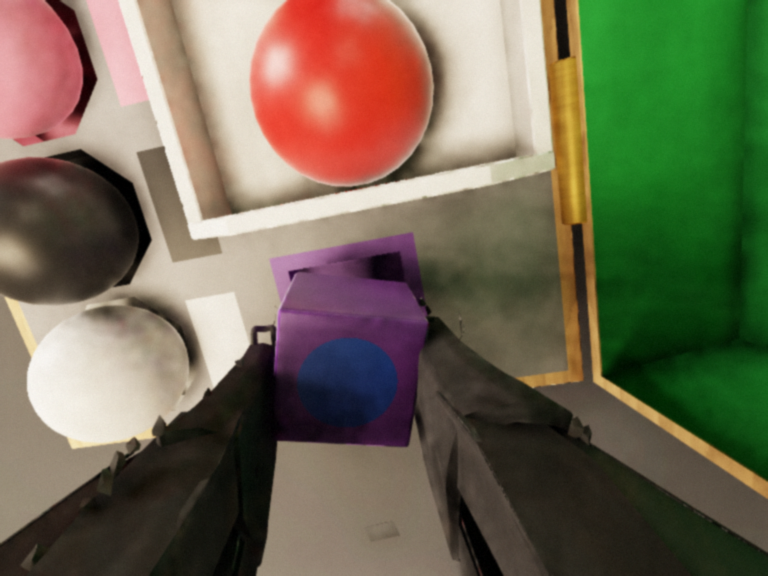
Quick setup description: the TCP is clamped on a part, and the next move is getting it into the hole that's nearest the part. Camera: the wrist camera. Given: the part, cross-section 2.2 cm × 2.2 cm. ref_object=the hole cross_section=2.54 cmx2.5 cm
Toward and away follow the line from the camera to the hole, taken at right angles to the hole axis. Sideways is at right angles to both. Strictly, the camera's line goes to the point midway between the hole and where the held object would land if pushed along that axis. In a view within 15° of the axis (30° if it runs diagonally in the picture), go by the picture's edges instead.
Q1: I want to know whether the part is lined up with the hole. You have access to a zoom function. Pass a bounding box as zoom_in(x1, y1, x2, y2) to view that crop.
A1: zoom_in(210, 200, 470, 460)
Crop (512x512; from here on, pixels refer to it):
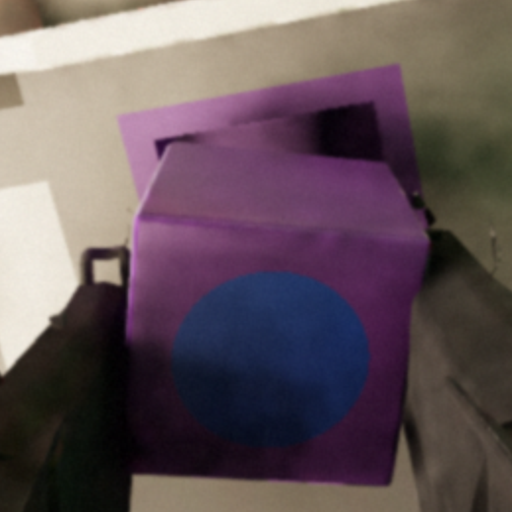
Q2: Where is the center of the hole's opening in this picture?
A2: (284, 227)
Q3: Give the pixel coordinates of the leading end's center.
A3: (269, 254)
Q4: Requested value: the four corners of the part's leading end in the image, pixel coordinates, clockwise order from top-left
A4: (168, 139), (390, 161), (361, 357), (153, 343)
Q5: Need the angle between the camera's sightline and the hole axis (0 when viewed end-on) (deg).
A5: 21
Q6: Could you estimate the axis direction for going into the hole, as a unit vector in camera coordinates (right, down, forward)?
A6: [0.07, -0.26, 0.96]
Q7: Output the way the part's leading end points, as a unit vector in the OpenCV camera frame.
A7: [-0.09, -0.28, 0.96]
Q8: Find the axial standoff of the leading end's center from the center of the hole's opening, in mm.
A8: 10
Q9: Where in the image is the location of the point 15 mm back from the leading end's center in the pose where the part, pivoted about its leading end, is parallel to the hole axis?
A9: (241, 318)
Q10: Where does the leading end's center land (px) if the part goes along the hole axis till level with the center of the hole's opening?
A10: (283, 223)
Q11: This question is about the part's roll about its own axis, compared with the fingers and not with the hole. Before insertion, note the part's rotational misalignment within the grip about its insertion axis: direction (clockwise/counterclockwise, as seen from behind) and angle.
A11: Clockwise, 9°
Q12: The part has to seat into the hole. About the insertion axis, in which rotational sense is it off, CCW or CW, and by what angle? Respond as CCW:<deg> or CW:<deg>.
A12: CW:17
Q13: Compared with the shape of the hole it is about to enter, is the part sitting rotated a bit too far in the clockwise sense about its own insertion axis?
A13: Yes
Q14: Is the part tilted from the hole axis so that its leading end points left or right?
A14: left
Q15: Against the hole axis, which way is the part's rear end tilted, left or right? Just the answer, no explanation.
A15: right
